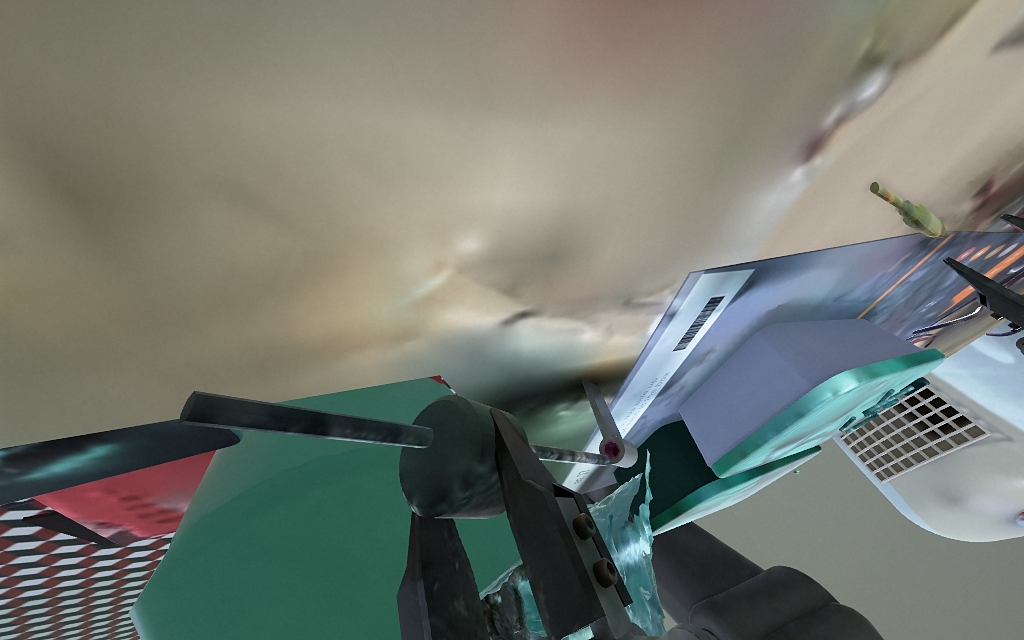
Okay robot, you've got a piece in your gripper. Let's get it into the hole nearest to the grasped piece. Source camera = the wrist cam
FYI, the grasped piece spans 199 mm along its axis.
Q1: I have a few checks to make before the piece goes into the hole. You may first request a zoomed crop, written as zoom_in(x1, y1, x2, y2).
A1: zoom_in(540, 410, 640, 510)
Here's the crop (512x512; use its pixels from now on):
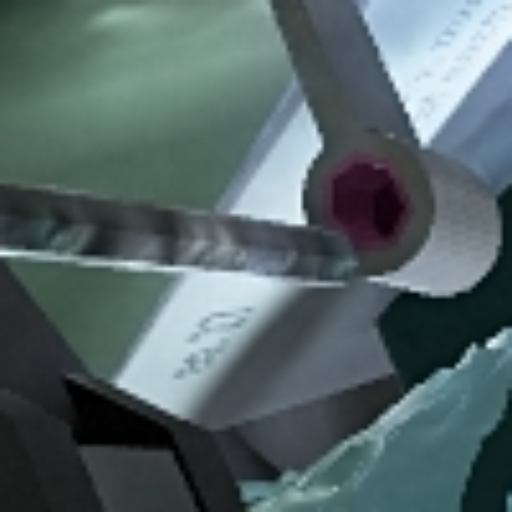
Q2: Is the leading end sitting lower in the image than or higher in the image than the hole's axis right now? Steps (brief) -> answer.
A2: Leading end at (331, 259), hole at (366, 202)
Gap along the axis ≈ 1.8 mm
Pushed straight in, it lands at (337, 260)
Its miss has a component of 64.7 px down in the image
Scale that way ≈ 8.92 px/mm
Offset = 64.7 / 8.92 = 7.3 mm
Answer: Lower
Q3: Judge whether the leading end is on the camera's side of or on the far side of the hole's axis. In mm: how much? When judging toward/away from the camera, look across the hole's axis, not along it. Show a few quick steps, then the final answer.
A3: Leading end at (331, 259), hole at (366, 202)
Gap along the axis ≈ 1.8 mm
Pushed straight in, it lands at (337, 260)
Its miss has a component of 18.2 px away from the camera
Scale that way ≈ 8.3 px/mm
Offset = 18.2 / 8.3 = 2.2 mm
Answer: Far side, 2.2 mm
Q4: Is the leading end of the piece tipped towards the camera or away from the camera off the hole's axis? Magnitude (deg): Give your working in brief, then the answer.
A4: If it were straight, the piece would be seen about 24° from end-on
It's seen about 25° from end-on
Its rear end leans 25 - 24 = 1° away from the camera, so its leading end points towards the camera
Answer: Towards, 1 degree
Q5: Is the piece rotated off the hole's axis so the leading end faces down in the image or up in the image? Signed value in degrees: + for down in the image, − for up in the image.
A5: 0
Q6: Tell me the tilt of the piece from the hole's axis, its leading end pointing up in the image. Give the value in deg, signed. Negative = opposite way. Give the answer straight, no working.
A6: 0
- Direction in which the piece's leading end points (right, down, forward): [0.61, 0.38, 0.69]
